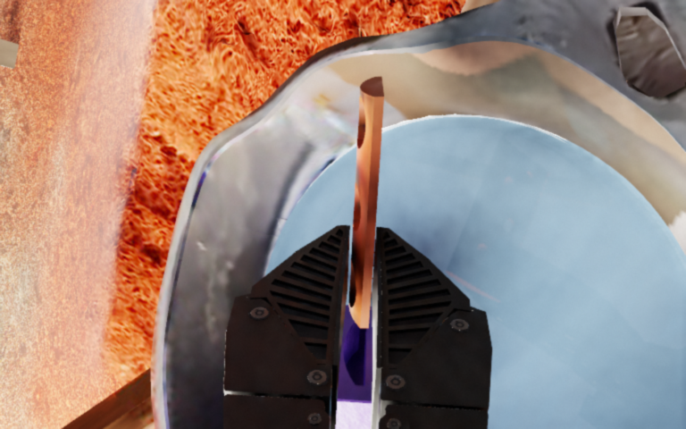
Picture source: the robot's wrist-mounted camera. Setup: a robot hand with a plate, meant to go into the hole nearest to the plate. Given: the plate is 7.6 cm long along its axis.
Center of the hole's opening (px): (354, 348)
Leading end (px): (358, 301)
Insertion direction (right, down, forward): [-0.03, 0.85, 0.52]
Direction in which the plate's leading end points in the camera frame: [-0.03, 0.93, 0.36]
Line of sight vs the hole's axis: 46°
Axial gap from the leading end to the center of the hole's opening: 24.9 mm
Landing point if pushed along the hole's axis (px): (355, 352)
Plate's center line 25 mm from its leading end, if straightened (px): (362, 243)
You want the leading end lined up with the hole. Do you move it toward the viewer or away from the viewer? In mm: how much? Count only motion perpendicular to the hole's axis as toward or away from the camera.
Away, 2.5 mm
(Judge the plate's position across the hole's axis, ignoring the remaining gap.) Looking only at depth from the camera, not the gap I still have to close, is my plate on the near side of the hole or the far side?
It's on the near side.
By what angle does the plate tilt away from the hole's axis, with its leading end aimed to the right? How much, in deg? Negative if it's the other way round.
1
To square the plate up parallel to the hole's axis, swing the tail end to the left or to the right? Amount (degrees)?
Right, 1°
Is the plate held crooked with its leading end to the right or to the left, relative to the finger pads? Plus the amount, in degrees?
0°
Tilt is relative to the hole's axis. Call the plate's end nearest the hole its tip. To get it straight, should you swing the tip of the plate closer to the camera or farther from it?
farther
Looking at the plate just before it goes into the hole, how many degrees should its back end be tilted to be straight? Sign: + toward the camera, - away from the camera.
+10°
